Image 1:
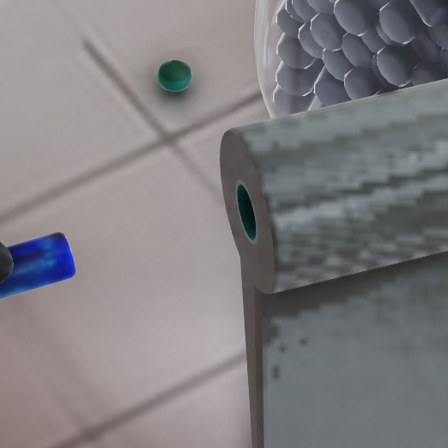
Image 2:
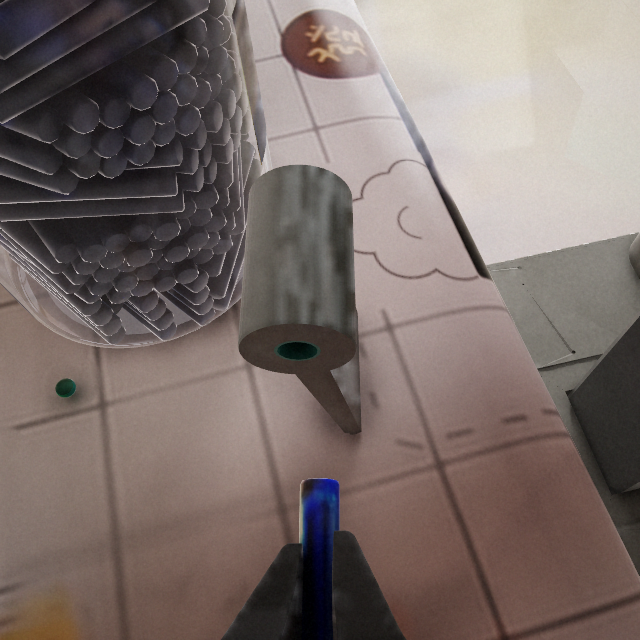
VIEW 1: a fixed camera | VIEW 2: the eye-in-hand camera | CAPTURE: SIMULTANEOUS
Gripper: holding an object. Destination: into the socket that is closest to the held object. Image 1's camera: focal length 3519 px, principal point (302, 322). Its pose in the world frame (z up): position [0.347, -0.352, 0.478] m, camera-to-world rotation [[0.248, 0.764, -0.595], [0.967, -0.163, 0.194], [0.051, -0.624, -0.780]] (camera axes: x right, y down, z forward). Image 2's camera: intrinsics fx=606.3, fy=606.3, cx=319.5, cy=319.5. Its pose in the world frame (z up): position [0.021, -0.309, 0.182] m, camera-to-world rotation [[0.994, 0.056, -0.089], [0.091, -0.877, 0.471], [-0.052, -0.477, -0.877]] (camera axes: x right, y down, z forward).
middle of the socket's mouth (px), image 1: (246, 212)
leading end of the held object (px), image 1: (70, 253)
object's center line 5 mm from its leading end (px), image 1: (38, 262)
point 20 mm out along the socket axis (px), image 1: (124, 240)
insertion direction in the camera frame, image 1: [0.94, -0.23, 0.25]
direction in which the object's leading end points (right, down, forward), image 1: [0.94, -0.29, 0.16]
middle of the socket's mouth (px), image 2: (297, 351)
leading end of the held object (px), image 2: (319, 480)
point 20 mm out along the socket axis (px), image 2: (295, 438)
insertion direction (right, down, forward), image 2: [0.00, -0.88, 0.48]
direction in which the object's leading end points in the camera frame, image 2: [0.01, -0.92, 0.38]
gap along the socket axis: 30.5 mm
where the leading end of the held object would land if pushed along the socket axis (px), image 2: (320, 336)
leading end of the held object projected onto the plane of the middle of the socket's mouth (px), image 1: (259, 208)
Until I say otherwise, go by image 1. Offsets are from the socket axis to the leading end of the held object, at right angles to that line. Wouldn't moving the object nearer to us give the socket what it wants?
No
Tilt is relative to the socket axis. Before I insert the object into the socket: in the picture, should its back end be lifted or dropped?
Lifted
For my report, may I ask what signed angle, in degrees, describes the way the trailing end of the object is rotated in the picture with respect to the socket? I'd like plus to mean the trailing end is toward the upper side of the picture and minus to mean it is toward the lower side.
-3°
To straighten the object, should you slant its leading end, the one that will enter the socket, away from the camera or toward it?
away
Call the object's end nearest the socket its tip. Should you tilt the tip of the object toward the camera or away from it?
away
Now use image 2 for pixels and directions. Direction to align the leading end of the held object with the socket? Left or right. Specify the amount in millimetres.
4.9 mm left
